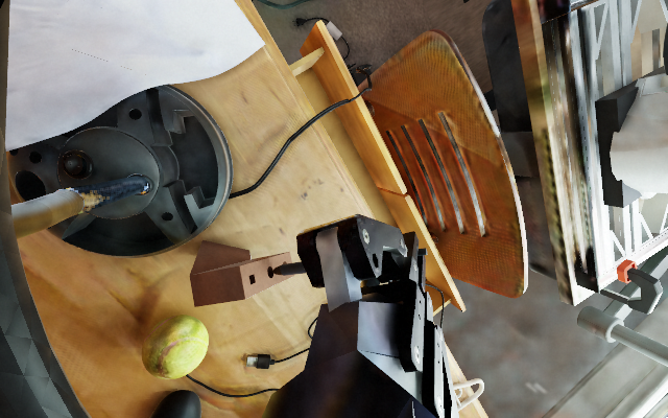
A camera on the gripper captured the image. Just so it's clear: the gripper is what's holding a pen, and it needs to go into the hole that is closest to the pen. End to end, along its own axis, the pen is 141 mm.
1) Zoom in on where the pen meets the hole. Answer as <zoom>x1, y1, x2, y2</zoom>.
<zoom>210, 210, 320, 320</zoom>
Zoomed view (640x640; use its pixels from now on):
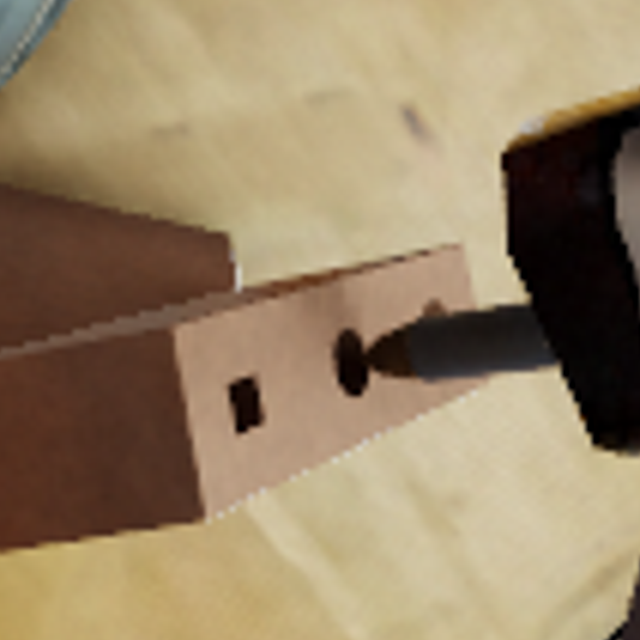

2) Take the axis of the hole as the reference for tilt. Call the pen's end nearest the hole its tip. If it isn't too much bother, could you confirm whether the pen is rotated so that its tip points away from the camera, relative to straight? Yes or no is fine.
Yes

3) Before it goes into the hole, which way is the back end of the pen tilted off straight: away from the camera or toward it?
The back end is tilted 14° toward the camera.

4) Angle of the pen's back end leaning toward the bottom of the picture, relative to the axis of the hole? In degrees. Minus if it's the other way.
2

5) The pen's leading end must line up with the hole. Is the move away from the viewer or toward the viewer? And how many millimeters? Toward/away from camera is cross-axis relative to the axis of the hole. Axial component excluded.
3.5 mm toward

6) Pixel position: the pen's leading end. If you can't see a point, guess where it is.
(369, 357)

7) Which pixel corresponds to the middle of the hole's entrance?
(351, 363)

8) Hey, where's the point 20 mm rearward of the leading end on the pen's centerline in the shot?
(463, 344)

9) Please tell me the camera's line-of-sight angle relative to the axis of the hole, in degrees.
58

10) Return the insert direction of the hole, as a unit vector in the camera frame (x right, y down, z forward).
[-0.93, 0.22, 0.29]

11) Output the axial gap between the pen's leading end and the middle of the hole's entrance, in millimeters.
1.1

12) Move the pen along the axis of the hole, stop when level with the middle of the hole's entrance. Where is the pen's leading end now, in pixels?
(363, 358)
